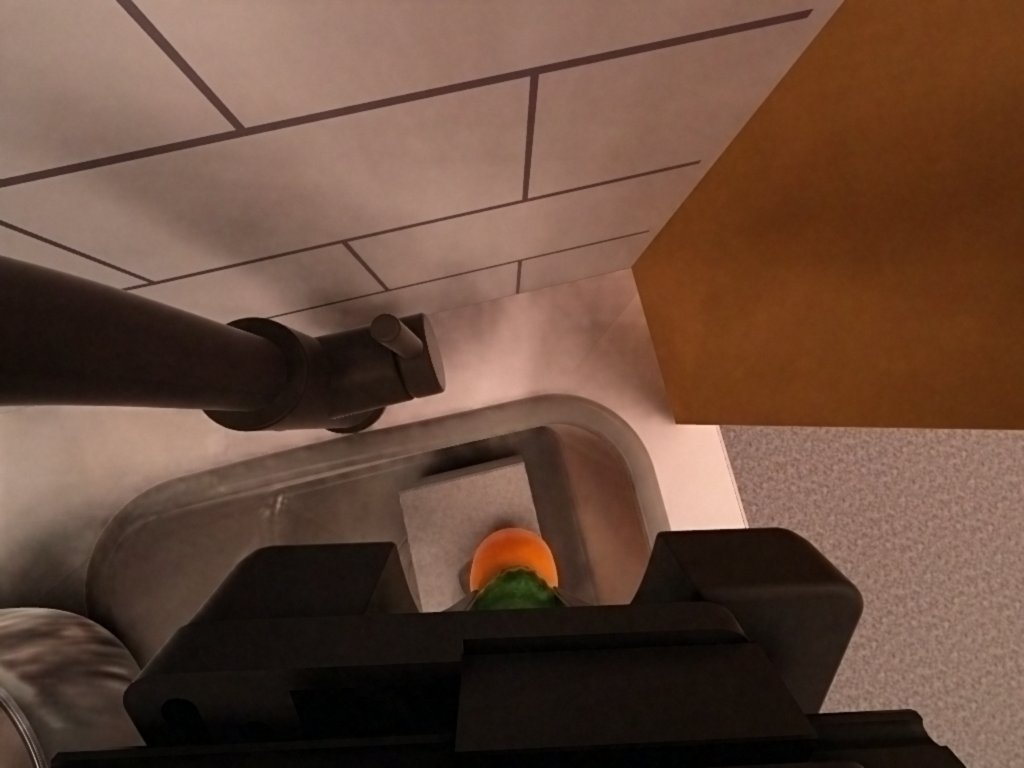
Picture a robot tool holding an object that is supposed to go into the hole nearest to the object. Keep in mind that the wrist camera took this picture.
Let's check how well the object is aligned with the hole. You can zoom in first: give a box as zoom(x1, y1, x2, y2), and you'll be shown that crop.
zoom(310, 420, 590, 700)
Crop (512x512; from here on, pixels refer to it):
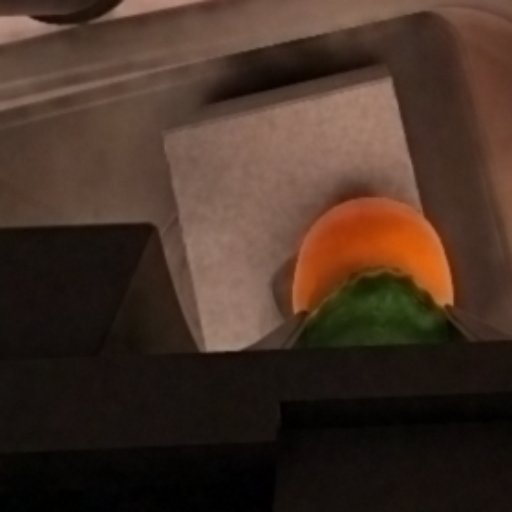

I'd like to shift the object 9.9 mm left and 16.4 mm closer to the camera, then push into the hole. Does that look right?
Not yet. That move goes the wrong way. Swing the object's back end 3° closer to the camera, pivoting on its leading end. Shift the object 9.9 mm left and 16.4 mm farther from the camera. Then guide it straight in.
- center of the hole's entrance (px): [331, 319]
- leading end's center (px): [372, 270]
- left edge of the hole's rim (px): [258, 317]
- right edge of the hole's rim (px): [405, 321]
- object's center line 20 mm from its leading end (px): [373, 310]
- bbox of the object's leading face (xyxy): [298, 196, 445, 346]
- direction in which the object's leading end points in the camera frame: [-0.01, 0.05, 1.00]
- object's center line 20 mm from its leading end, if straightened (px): [373, 305]
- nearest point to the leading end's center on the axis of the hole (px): [330, 338]
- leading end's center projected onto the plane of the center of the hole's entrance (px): [371, 255]
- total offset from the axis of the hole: 19.1 mm
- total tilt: 3°
